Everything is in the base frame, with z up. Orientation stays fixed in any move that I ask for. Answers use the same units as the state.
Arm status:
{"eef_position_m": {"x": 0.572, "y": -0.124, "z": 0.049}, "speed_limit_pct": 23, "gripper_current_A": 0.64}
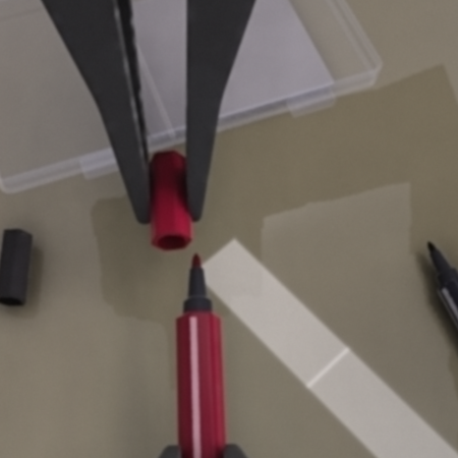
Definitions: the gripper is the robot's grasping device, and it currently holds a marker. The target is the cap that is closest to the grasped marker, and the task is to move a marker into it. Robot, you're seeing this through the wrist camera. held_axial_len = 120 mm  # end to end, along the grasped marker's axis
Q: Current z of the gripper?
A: 0.049 m

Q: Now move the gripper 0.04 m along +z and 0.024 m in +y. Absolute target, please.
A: {"x": 0.572, "y": -0.100, "z": 0.089}
